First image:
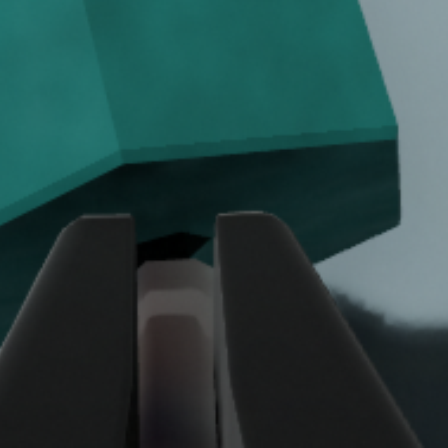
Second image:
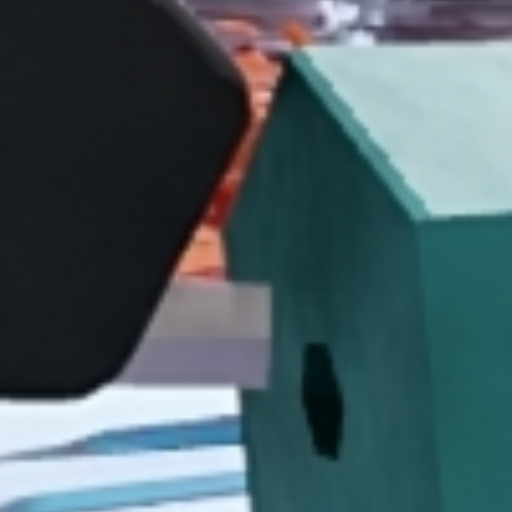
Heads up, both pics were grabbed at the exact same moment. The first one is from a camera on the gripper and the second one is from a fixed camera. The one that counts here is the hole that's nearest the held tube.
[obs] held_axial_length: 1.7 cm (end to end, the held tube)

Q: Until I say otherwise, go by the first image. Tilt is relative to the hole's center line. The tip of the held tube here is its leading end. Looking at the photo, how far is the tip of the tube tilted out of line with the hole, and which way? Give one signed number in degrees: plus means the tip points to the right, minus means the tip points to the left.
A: 13°
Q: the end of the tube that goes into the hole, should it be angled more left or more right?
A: left
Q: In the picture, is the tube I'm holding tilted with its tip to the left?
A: No
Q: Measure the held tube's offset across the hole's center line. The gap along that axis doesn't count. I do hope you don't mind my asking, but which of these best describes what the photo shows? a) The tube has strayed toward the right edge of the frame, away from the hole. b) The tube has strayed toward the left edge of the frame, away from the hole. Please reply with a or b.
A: a
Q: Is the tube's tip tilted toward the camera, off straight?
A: No.
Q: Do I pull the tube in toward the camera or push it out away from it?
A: Push it out away from the camera, 3.2 mm.
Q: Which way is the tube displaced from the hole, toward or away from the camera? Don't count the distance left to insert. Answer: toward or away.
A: toward
